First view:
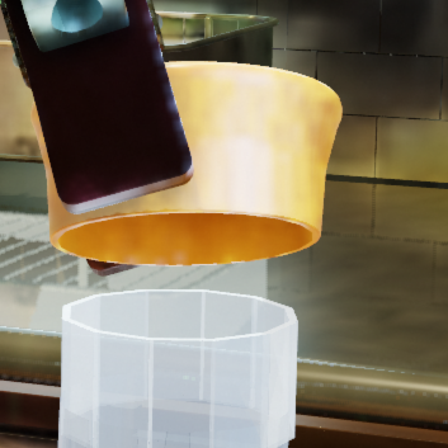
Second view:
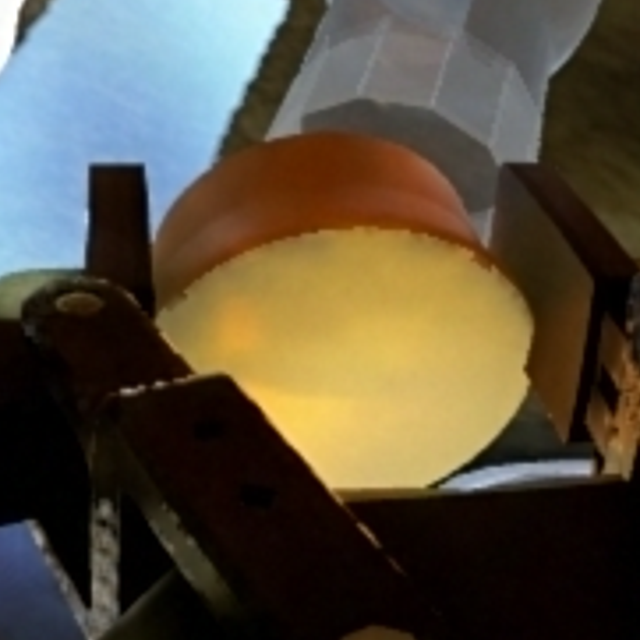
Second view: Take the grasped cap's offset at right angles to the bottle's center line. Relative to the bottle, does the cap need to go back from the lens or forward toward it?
Forward toward the lens, 3 mm.

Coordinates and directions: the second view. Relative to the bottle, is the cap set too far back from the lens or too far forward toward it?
Too far back from the lens, 3 mm.

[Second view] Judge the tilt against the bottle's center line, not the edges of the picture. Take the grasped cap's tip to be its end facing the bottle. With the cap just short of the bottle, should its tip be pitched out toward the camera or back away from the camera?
Out toward the camera

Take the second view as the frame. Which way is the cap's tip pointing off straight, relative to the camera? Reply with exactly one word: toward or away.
away

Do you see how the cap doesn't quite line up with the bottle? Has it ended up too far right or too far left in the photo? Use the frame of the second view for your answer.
It's ended up too far left.

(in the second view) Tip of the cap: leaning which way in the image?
Left
